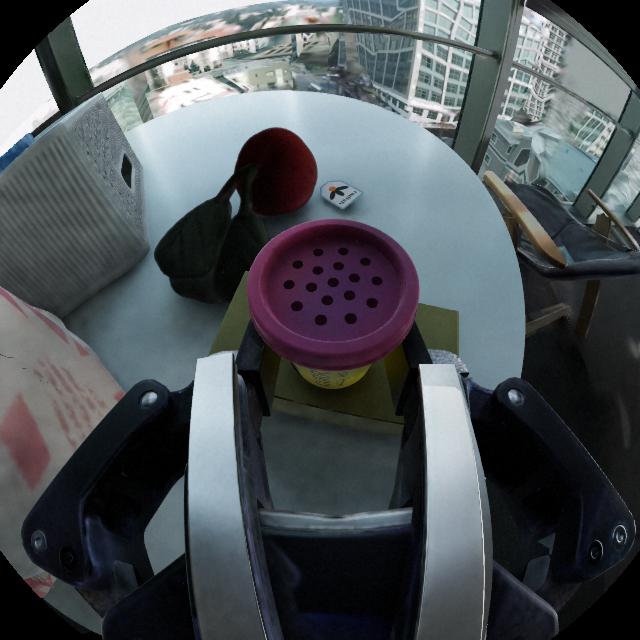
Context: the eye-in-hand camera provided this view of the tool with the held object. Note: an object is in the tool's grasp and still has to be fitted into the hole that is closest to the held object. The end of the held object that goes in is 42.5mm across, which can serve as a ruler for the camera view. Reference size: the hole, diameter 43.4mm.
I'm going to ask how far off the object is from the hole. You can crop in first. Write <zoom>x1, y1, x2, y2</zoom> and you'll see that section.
<zoom>170, 250, 390, 470</zoom>
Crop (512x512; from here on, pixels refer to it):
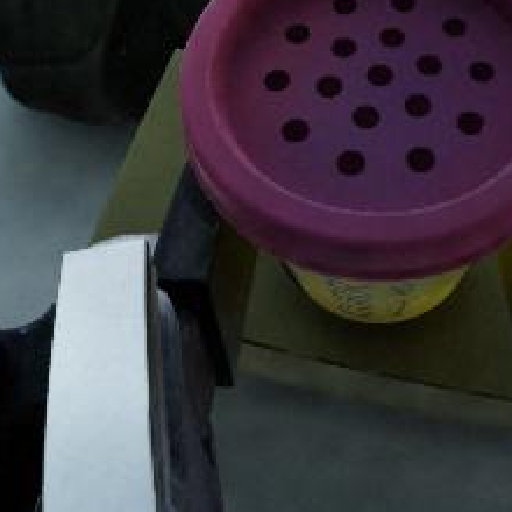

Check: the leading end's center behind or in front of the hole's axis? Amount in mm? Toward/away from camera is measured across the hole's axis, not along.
In front, 4.9 mm

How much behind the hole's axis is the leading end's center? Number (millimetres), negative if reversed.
-4.9

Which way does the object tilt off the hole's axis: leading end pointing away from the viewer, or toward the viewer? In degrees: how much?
Toward, 1 degree
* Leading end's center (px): (378, 233)
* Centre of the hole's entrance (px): (377, 211)
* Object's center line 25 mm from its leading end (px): (379, 172)
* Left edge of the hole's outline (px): (269, 209)
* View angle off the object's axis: 23 degrees
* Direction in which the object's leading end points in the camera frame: [0.04, 0.49, 0.87]
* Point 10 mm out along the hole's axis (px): (377, 189)
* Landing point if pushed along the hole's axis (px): (378, 234)
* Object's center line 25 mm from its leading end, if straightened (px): (379, 174)
